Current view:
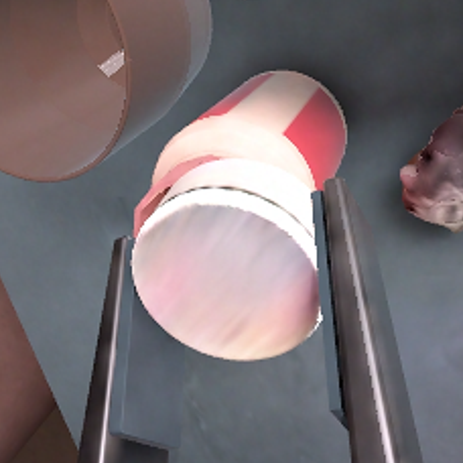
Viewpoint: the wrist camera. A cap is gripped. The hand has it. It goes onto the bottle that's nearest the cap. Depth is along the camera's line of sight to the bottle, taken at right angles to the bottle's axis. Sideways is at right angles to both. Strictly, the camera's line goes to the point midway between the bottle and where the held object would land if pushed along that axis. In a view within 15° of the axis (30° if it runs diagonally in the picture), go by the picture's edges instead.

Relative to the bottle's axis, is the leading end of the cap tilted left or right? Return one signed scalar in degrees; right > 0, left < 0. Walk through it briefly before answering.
Leading end at (244, 239)
10 mm back along its center line: (235, 263)
If it were straight, that would be at (231, 260)
The difference has a component of 4.9 px right
At about 4.65 px/mm, that's 4.9 / 4.65 = 1.1 mm
Its tail end leans asin(1.1 / 10) = 6° that way, so its leading end points left
So: -6
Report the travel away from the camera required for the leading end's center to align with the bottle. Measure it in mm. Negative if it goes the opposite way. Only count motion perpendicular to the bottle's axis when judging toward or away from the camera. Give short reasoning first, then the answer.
Leading end at (244, 239), bottle at (197, 243)
Gap along the axis ≈ 3.0 mm
Pushed straight on, it lands at (248, 233)
Its miss has a component of 38.5 px towards the camera
Scale that way ≈ 3.44 px/mm
Offset = 38.5 / 3.44 = 11.2 mm
So: 11.2
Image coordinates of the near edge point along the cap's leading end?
(294, 173)
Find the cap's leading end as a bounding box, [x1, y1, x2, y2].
[160, 156, 335, 309]
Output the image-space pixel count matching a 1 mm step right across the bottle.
4.1
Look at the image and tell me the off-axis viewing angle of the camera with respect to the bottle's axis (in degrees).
36
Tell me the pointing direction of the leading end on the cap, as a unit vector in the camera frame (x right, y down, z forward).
[0.23, -0.52, 0.82]
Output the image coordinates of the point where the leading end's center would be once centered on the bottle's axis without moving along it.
(192, 249)
